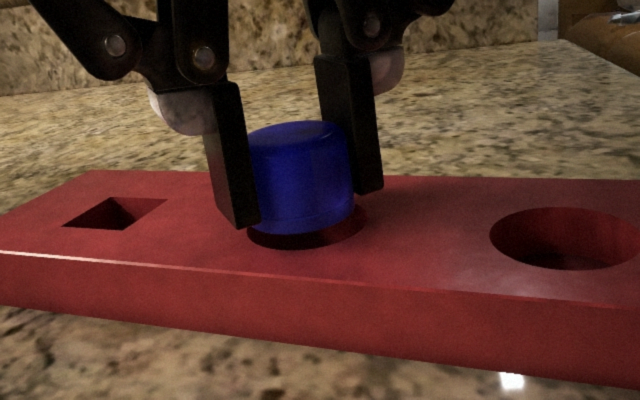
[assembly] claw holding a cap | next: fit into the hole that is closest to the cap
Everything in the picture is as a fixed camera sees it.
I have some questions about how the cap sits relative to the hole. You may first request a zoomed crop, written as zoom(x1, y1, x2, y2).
zoom(120, 60, 380, 320)
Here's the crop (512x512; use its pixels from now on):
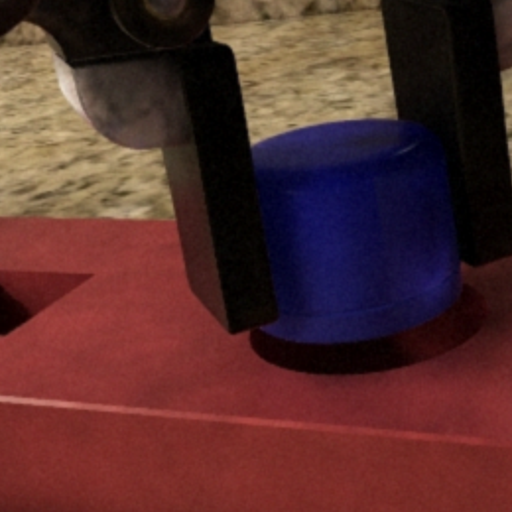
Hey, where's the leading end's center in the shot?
[357, 297]
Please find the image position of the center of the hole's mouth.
[368, 319]
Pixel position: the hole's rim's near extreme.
[376, 372]
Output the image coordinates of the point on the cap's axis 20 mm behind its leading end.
[336, 165]
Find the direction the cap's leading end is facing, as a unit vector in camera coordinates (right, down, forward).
[0.13, 0.92, 0.37]
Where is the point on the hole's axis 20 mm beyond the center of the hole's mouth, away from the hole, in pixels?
[350, 188]
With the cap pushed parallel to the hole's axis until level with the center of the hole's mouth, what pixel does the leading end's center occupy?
[360, 316]
